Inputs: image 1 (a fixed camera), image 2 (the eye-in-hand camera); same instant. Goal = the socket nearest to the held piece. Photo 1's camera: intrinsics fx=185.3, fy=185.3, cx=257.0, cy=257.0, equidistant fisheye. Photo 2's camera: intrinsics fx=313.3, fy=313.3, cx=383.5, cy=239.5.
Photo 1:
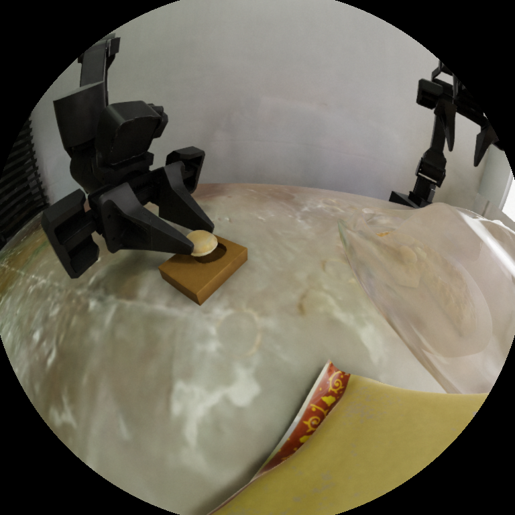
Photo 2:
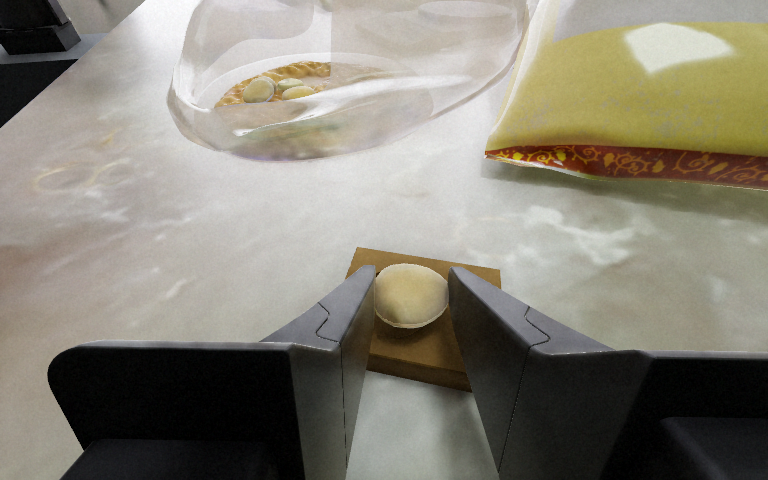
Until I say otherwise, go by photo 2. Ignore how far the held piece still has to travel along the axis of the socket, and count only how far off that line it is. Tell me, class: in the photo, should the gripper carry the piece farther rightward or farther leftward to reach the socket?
It should carry it farther leftward.
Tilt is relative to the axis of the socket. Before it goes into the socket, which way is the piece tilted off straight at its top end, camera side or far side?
Far side
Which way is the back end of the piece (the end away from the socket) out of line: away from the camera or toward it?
Away from the camera
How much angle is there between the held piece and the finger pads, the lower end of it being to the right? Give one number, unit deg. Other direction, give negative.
0
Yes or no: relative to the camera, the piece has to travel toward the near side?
No
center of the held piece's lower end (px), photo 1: (200, 246)
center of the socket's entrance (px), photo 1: (208, 251)
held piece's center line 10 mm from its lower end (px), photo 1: (200, 237)
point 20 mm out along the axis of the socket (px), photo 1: (205, 231)
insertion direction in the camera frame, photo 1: [-0.04, 0.76, 0.64]
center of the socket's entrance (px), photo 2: (396, 301)
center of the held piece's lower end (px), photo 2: (409, 301)
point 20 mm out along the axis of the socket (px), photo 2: (398, 267)
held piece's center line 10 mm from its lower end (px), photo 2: (410, 281)
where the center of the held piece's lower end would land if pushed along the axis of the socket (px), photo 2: (408, 311)
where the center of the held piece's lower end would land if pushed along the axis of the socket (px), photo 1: (201, 252)
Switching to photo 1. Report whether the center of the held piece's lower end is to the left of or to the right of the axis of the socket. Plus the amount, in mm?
6 mm left
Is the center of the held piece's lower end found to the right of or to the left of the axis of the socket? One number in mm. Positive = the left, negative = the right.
6
